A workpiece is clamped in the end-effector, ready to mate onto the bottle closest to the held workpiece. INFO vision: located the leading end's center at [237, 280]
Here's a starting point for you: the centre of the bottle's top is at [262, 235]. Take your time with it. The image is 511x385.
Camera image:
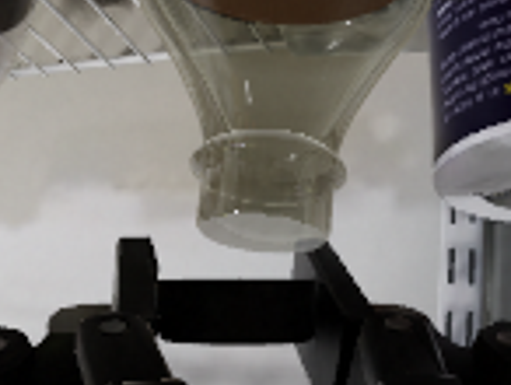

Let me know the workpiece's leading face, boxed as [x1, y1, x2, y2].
[157, 278, 316, 282]
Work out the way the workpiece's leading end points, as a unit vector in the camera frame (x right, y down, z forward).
[0.02, -0.99, 0.17]
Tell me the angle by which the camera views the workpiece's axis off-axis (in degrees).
89 degrees
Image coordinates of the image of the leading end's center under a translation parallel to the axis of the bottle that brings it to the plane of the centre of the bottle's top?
[240, 249]
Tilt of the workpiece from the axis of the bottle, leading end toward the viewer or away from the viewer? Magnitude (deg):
Toward, 12 degrees
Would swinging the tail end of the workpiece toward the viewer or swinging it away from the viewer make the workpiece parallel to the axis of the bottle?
Toward
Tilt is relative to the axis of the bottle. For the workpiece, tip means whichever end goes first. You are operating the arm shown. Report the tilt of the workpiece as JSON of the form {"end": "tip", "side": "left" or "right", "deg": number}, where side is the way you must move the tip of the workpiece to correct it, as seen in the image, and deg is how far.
{"end": "tip", "side": "right", "deg": 6}
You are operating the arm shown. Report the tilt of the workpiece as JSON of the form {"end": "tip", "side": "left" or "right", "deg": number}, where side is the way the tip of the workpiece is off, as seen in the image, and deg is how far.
{"end": "tip", "side": "left", "deg": 6}
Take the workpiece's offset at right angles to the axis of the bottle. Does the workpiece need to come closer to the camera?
Yes.
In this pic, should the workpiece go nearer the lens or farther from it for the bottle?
Nearer
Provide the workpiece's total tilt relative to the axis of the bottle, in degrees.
14 degrees
